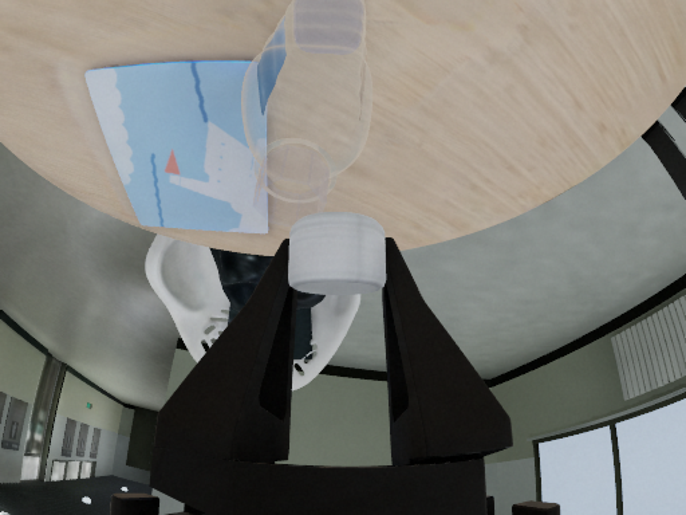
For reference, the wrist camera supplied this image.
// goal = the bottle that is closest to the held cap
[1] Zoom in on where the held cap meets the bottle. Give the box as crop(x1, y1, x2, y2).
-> crop(220, 90, 500, 370)
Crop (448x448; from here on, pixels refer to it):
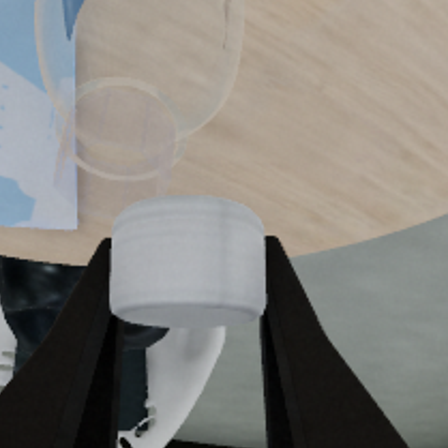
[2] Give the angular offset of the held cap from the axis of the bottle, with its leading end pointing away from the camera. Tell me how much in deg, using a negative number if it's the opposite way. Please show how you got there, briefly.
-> If it were straight, the held cap would be seen about 51° from end-on
It's seen about 71° from end-on
Its back end leans 71 - 51 = 20° away from the camera, so its leading end points toward the camera
Answer: -20
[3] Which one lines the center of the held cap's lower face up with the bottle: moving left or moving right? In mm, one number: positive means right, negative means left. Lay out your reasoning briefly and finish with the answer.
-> Leading end at (188, 218), bottle at (110, 182)
Gap along the axis ≈ 7.2 mm
Pushed straight on, it lands at (189, 193)
Its miss has a component of 80.4 px right
Scale that way ≈ 4.5 px/mm
Offset = 80.4 / 4.5 = 17.9 mm
Answer: -17.9
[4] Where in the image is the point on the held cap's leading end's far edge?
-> (179, 239)
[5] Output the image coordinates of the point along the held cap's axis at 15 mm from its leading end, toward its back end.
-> (187, 286)
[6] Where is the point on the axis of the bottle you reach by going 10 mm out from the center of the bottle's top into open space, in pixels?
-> (104, 217)
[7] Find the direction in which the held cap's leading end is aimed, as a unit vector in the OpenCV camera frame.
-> [0.01, -0.97, 0.24]
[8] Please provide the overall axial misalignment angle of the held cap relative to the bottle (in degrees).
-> 20
